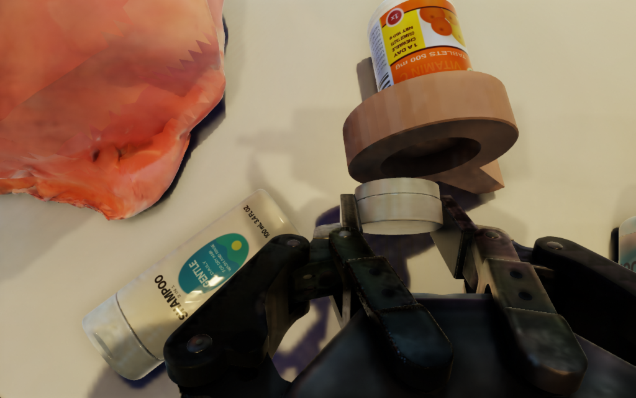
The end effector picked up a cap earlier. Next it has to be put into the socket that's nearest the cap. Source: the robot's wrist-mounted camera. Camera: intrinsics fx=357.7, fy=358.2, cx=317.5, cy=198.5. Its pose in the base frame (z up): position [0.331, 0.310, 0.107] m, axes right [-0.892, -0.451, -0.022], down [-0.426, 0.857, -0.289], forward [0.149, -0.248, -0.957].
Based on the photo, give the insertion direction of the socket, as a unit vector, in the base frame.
[0.55, -0.84, 0.00]
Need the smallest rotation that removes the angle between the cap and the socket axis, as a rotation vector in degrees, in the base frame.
[2, 1, 7]
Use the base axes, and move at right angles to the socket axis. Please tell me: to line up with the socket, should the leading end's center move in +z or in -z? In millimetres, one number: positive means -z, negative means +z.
-10
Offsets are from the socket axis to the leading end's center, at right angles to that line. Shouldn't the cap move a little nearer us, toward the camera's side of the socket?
Yes
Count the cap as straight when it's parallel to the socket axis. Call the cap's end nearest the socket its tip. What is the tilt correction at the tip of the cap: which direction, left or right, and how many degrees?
Left, 8°
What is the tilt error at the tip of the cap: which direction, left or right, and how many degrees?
Right, 8°
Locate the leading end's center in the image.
(395, 190)
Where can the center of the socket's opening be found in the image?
(428, 160)
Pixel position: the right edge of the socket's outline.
(480, 149)
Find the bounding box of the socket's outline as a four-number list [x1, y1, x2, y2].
[380, 137, 480, 177]
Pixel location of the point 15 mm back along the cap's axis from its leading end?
(397, 222)
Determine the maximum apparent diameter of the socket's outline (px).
104 px
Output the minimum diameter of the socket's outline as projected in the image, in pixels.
34 px
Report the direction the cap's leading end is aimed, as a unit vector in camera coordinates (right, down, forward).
[0.01, -0.97, 0.25]
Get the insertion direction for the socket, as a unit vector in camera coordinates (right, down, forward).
[-0.11, -0.95, 0.29]
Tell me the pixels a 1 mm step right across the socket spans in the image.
2.4
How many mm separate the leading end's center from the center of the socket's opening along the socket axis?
9 mm
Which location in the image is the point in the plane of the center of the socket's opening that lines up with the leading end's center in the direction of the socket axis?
(392, 172)
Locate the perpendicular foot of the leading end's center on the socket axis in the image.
(433, 179)
